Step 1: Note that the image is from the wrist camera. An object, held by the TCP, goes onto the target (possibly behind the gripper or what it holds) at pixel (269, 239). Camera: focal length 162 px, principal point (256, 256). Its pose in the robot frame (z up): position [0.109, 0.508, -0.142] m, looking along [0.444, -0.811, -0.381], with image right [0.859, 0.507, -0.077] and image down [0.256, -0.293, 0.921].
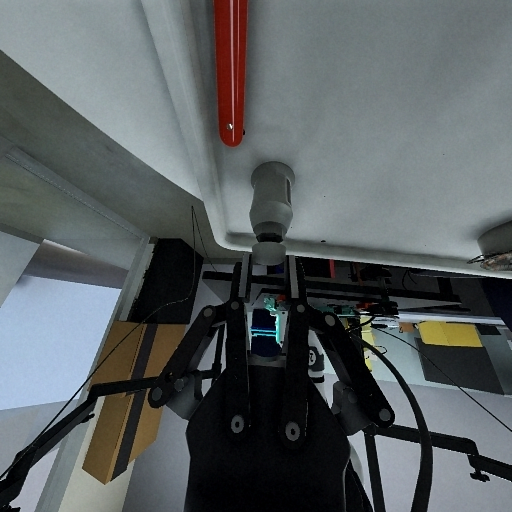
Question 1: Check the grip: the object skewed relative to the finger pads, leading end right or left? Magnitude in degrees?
Right, 0.2°
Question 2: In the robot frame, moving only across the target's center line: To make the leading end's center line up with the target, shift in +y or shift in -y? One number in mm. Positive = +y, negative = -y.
3
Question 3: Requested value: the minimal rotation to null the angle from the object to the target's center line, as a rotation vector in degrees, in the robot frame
[0, -1, 0]
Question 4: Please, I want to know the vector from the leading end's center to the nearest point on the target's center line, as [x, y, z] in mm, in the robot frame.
[-1.6, 2.7, 0.0]
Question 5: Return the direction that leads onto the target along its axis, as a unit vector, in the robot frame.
[0.00, 0.00, -1.00]
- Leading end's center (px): (268, 249)
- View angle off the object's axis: 65.4°
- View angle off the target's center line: 61.4°
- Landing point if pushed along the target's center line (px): (269, 240)
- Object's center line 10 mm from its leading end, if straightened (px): (268, 260)
